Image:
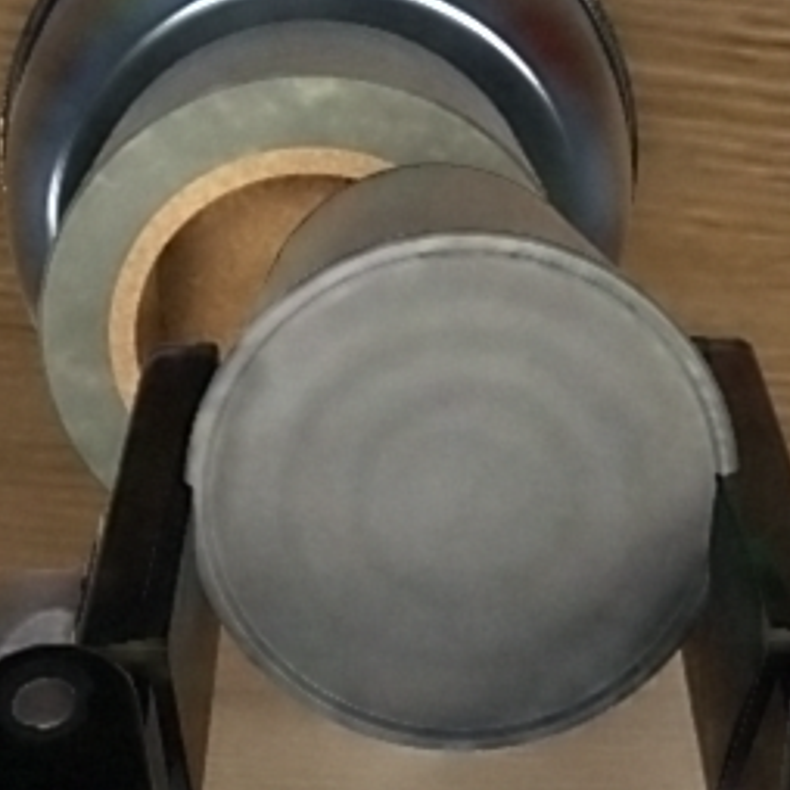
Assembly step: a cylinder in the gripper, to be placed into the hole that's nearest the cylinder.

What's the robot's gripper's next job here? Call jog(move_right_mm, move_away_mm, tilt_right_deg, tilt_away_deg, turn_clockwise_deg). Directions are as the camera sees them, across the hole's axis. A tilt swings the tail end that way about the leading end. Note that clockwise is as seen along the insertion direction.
jog(-15.0, 1.8, 1, 10, 0)
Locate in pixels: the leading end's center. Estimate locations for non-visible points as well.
(433, 339)
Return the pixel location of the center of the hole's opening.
(311, 344)
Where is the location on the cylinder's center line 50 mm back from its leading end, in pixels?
(455, 457)
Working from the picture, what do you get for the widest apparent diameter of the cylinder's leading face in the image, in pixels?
354 px
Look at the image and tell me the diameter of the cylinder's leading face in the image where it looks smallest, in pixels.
343 px
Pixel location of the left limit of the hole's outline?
(135, 358)
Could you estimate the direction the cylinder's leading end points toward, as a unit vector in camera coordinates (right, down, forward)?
[0.04, -0.07, 1.00]
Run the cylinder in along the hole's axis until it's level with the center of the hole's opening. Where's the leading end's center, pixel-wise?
(429, 319)
